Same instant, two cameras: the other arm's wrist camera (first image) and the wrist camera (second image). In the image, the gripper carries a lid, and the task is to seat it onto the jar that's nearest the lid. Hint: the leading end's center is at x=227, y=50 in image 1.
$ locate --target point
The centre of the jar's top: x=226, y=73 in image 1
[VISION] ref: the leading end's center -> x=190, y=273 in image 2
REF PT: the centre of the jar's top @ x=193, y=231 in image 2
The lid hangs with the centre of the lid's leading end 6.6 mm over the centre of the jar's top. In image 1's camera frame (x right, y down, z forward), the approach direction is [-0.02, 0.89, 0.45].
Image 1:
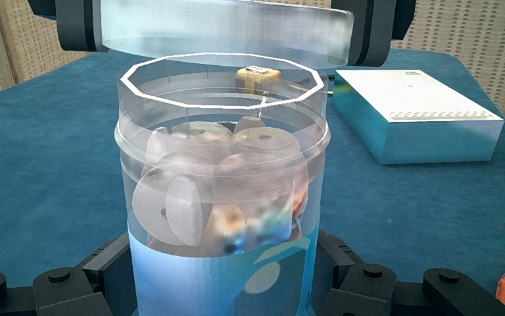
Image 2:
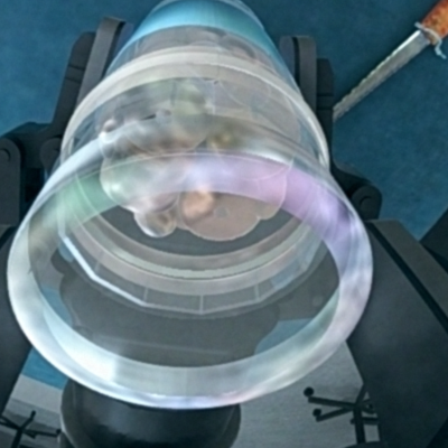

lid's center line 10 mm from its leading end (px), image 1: x=230, y=5
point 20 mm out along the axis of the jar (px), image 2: x=184, y=327
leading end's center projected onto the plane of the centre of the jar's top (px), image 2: x=192, y=245
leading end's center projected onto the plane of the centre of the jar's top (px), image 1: x=227, y=77
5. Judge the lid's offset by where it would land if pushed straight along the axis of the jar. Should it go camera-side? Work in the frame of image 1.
No.
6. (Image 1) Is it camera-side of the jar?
Yes.
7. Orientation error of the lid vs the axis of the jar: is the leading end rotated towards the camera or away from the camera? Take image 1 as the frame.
towards
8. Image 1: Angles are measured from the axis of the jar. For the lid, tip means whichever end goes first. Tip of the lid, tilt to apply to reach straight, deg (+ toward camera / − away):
-7°
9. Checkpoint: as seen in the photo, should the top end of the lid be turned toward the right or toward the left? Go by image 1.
left
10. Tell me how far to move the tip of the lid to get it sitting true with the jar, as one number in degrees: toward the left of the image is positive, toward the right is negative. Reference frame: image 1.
-4°
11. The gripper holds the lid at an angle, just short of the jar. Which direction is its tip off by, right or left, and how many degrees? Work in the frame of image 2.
Left, 5 degrees
